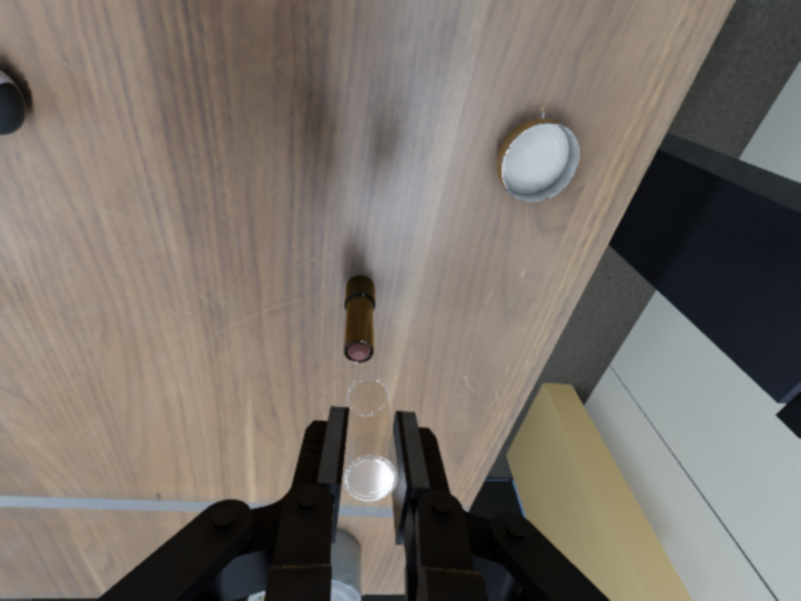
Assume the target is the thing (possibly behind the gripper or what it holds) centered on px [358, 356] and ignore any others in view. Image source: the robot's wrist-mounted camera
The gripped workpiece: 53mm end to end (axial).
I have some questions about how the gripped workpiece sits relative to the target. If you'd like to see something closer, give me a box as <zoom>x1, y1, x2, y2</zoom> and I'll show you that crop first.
<zoom>280, 320, 450, 490</zoom>
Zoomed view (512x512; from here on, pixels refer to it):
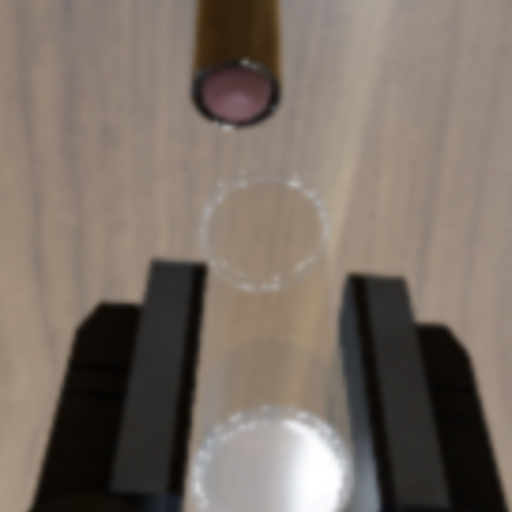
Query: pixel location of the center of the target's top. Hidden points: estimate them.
(236, 108)
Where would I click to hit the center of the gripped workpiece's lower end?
(264, 223)
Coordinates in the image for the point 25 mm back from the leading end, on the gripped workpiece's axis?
(267, 325)
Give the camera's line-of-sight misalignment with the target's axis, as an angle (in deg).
43
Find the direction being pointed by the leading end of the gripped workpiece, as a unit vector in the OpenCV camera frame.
[-0.09, -0.28, 0.96]
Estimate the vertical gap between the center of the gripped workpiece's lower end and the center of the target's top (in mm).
26.8
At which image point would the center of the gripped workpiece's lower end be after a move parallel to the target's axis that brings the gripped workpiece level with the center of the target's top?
(264, 96)
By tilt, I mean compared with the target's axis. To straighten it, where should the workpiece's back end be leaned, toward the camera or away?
It should be leaned away from the camera.
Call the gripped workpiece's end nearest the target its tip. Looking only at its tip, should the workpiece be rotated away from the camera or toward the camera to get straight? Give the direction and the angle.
Toward the camera, 19°
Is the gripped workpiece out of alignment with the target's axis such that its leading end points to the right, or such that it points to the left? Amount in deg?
0°
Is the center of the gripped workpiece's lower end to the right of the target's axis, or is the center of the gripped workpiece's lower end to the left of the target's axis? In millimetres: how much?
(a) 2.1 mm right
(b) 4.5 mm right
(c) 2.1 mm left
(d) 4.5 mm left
b
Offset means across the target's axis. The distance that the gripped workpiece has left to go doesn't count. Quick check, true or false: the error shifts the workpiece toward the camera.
True
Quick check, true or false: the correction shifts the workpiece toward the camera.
False
